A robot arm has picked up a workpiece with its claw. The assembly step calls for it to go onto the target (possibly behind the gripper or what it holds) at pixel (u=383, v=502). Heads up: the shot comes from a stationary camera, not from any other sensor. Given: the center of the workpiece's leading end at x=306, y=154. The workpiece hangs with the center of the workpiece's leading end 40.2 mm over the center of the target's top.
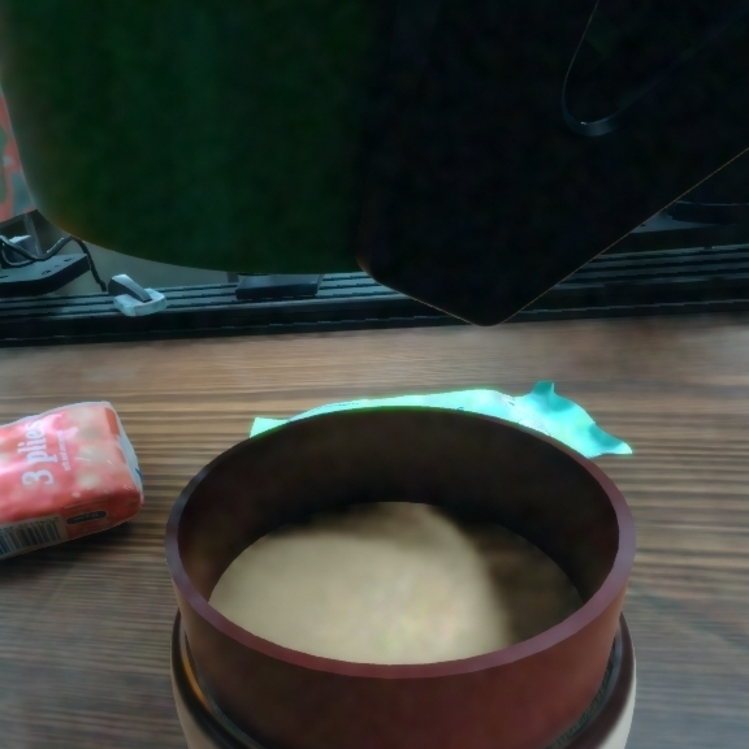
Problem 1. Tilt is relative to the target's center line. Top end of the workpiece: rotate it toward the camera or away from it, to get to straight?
Away
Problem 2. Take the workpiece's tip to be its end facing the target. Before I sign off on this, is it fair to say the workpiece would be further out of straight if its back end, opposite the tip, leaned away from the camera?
No
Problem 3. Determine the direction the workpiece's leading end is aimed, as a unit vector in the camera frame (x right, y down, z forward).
[0.03, 0.71, 0.70]
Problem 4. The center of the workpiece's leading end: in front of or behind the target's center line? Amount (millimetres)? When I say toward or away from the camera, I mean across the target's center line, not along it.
behind, 19.0 mm
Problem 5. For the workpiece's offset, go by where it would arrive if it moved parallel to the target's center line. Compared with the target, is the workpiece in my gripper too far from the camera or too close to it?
It's too far from the camera.
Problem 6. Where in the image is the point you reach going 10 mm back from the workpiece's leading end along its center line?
x=307, y=57
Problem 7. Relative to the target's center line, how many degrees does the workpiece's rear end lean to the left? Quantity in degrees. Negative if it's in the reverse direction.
-6
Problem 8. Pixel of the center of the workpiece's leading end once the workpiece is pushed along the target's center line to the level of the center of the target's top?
x=328, y=438
